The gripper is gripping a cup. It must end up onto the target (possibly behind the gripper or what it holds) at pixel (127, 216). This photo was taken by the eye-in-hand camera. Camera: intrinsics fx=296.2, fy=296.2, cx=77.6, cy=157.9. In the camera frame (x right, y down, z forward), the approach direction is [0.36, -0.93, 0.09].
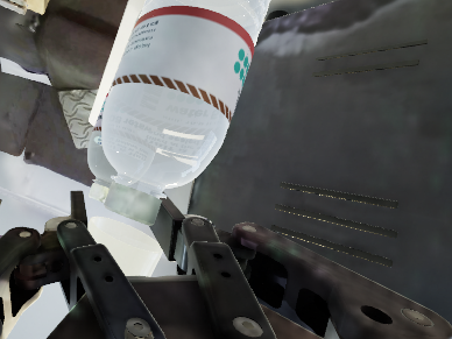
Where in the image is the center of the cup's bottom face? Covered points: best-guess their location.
(126, 232)

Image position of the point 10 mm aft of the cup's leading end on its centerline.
(118, 250)

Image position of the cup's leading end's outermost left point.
(90, 217)

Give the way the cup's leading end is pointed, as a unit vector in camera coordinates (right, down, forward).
[0.35, -0.93, -0.07]

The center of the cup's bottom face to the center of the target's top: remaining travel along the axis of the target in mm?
8 mm

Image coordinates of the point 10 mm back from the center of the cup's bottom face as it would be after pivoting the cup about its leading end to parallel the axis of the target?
(119, 251)

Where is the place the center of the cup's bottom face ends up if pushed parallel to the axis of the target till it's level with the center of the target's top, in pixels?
(131, 218)

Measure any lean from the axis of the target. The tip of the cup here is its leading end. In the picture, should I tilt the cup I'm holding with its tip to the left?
Yes

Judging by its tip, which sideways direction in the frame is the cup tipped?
Right

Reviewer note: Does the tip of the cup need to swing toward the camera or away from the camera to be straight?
The tip needs to swing 9° away from the camera.

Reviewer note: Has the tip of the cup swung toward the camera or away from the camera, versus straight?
The tip has swung 9° toward the camera.
